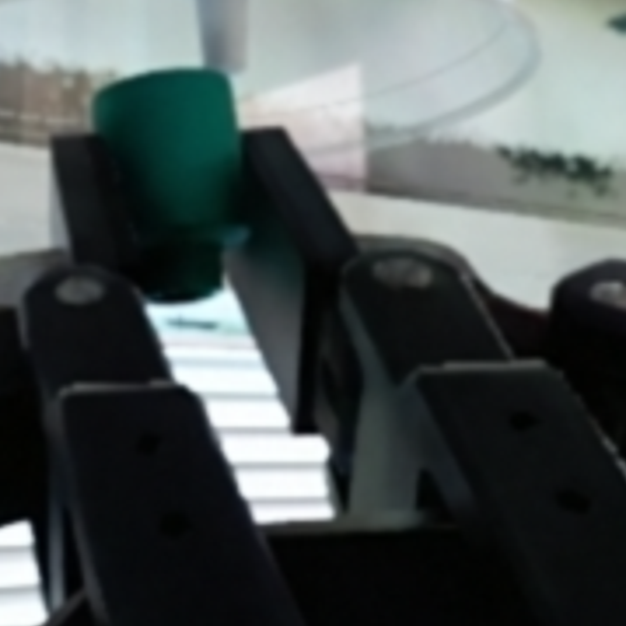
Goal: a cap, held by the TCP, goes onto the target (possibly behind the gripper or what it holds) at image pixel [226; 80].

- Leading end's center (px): (160, 90)
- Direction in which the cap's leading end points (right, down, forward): [-0.07, -0.95, 0.30]
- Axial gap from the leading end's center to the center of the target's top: 3 mm
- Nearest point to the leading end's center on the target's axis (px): (227, 103)

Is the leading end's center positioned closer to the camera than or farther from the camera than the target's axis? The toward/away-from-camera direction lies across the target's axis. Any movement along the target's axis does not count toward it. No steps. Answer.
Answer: Closer

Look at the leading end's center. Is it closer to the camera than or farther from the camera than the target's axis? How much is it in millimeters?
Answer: 8 mm closer

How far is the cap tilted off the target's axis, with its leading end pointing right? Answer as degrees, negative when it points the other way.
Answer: -3

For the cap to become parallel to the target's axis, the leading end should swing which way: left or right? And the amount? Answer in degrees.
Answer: 3° right

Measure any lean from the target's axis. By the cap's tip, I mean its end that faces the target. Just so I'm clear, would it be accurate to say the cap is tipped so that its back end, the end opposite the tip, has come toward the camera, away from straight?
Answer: Yes

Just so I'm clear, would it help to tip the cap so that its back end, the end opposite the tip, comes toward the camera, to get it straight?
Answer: No
